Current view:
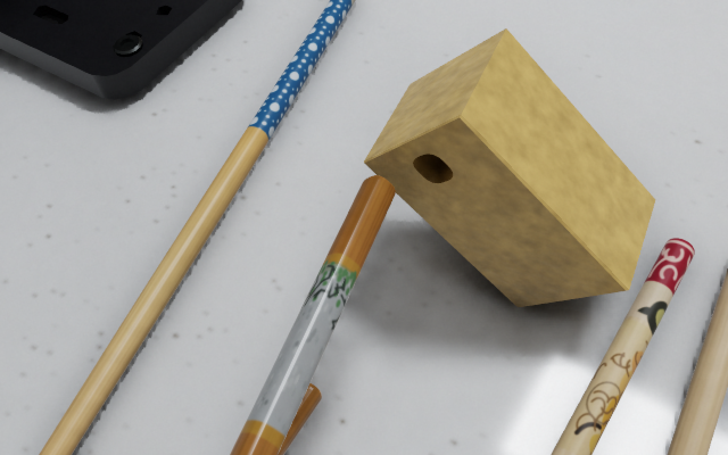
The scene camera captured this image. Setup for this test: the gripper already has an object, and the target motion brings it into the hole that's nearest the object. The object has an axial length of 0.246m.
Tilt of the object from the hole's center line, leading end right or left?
Left
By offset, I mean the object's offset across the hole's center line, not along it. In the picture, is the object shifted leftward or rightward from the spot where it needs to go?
It's shifted leftward.
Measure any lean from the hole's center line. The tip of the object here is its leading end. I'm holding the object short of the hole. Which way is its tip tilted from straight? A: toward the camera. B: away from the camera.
B
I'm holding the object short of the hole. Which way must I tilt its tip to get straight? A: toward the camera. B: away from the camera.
A
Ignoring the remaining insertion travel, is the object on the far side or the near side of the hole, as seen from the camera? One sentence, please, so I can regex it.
It is on the far side.
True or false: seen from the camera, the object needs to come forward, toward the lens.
True
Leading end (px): (380, 185)
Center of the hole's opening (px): (432, 169)
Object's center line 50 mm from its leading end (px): (280, 398)
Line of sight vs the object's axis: 54 deg
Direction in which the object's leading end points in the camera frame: [0.36, -0.76, 0.54]
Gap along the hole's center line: 6.7 mm
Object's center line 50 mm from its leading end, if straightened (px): (262, 392)
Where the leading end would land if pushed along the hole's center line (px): (393, 162)
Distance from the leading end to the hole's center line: 9.3 mm
